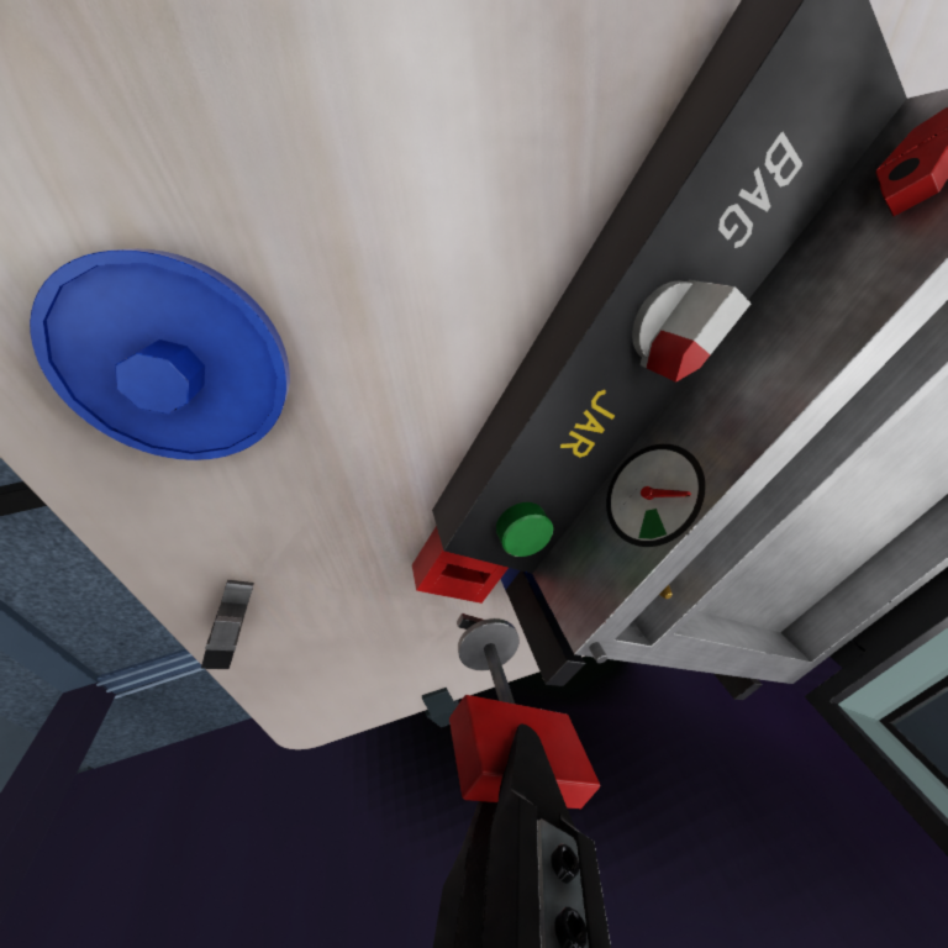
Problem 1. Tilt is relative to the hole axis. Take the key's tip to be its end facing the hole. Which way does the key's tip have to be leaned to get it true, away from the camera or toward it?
Toward
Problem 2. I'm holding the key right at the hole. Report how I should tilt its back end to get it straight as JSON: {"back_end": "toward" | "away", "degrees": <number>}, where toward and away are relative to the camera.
{"back_end": "away", "degrees": 10}
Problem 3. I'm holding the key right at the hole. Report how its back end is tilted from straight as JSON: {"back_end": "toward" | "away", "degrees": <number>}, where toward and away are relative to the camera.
{"back_end": "toward", "degrees": 10}
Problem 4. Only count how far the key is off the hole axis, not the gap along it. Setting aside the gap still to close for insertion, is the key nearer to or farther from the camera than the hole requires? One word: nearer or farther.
nearer
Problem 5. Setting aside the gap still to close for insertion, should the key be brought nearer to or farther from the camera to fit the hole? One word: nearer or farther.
farther
